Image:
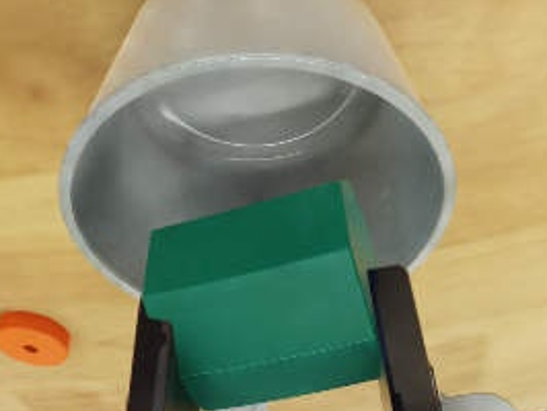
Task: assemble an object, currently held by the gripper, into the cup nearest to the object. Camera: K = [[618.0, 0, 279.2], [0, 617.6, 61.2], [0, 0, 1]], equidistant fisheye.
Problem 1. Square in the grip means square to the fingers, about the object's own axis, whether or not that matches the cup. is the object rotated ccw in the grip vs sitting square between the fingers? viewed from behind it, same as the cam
yes
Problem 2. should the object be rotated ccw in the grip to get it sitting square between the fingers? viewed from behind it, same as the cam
no
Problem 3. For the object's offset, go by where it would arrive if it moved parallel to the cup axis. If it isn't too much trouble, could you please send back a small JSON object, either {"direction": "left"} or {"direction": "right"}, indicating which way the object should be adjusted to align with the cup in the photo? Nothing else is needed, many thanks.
{"direction": "left"}
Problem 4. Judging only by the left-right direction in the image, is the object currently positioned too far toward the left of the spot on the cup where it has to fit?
No
